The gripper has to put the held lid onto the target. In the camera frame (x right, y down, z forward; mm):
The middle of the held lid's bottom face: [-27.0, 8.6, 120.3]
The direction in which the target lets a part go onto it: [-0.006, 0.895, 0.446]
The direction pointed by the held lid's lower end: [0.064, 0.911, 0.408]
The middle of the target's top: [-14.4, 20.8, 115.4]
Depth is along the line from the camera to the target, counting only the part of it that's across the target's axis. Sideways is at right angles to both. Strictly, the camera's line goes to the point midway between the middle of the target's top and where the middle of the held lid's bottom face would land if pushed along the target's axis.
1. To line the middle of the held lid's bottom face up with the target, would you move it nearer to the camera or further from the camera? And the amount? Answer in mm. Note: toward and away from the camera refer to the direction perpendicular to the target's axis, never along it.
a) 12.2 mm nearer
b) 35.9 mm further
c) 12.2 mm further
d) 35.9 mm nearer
a
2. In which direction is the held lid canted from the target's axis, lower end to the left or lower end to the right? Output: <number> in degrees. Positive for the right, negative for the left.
+3.5
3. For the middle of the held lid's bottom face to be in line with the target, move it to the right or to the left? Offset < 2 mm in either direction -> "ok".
right
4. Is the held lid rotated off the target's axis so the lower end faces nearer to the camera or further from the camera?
nearer
